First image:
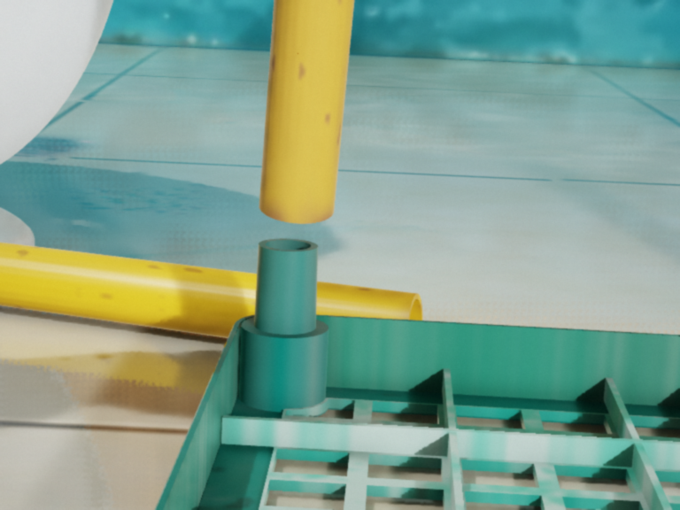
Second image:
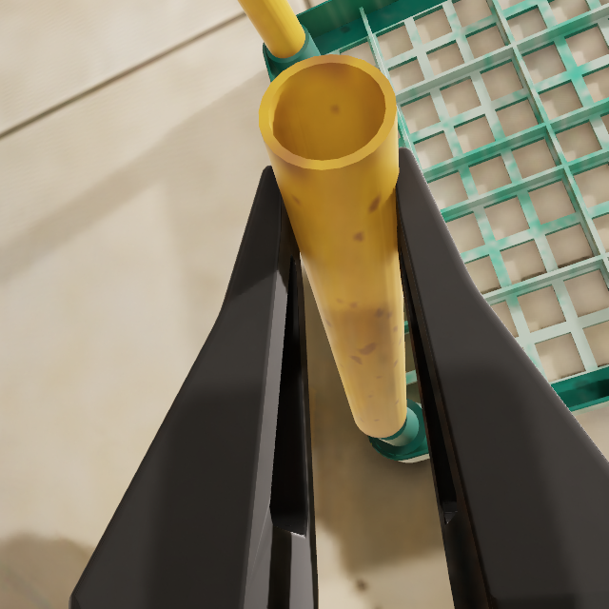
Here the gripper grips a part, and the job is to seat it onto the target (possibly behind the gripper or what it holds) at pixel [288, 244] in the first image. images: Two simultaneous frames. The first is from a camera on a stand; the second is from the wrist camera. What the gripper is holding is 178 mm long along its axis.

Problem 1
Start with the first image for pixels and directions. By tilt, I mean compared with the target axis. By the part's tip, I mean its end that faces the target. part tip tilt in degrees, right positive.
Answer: -2
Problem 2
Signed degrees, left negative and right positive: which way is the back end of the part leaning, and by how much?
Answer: +2°
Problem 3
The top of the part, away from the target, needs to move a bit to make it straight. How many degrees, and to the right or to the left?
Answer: 2° to the left
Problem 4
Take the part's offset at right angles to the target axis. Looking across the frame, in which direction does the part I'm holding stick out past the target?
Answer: To the right.
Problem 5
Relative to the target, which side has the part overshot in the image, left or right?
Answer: Right
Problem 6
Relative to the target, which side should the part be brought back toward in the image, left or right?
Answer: Left
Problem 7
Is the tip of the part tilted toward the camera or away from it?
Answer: away
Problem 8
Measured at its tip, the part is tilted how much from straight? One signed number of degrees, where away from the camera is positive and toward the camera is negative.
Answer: +13°
